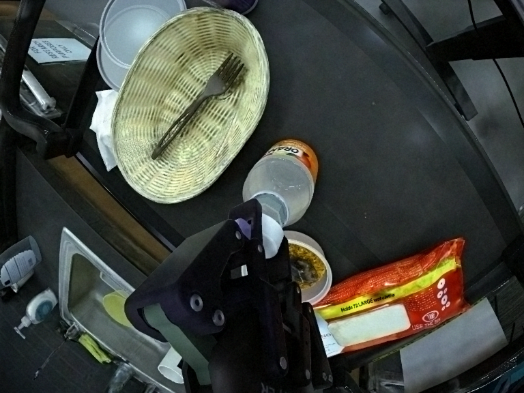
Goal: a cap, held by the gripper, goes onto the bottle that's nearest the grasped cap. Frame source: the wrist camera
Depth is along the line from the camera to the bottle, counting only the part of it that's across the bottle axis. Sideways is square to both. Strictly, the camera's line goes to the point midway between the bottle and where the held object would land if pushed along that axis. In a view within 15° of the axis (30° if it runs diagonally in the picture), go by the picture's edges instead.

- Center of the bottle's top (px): [262, 221]
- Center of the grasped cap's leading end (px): [259, 228]
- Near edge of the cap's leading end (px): [266, 214]
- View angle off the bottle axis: 32.4°
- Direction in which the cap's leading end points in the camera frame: [0.35, -0.68, 0.65]
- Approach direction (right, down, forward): [0.24, -0.40, 0.88]
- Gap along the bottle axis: 0.91 cm
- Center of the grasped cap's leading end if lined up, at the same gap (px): [259, 227]
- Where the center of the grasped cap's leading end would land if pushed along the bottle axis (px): [262, 221]

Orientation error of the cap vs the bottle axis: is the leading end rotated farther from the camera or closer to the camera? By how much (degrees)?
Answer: Closer, 22.0°

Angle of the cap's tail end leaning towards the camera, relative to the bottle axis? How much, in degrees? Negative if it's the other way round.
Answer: -22.0
